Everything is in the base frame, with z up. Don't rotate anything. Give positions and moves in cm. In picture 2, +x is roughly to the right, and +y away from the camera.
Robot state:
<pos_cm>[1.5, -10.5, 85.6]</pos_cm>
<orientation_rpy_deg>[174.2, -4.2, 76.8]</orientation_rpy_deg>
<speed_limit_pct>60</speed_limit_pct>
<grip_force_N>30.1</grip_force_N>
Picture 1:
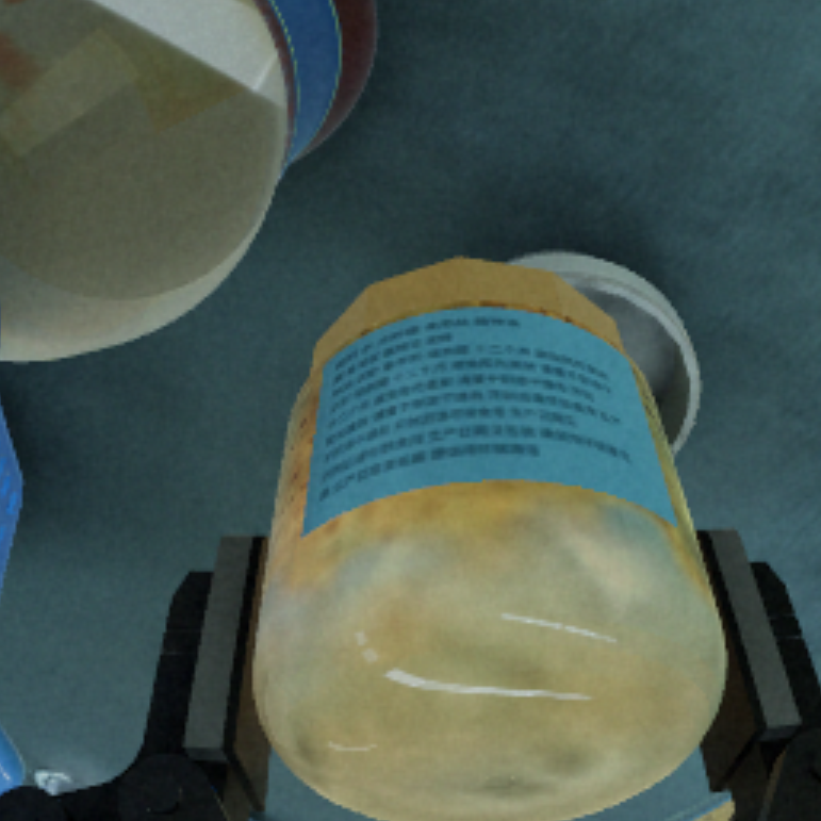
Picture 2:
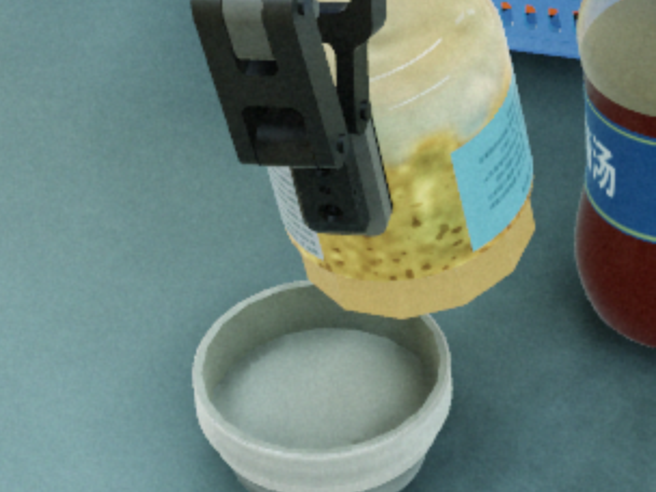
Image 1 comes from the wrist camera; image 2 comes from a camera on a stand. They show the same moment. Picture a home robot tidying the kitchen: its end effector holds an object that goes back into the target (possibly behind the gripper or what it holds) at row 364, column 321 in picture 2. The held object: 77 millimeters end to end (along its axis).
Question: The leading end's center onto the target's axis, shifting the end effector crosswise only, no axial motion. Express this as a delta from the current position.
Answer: [-2.7, -1.6, 0.0]

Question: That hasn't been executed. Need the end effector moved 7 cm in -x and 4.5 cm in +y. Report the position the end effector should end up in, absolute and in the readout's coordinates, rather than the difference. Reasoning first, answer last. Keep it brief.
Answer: Now at [1.5, -10.5, 85.6]
Move by [-7.0, 4.5, 0.0]
x: 1.5 - 7.0 = -5.5
y: -10.5 + 4.5 = -6.0
z: 85.6 + 0.0 = 85.6
Answer: [-5.5, -6.0, 85.6]
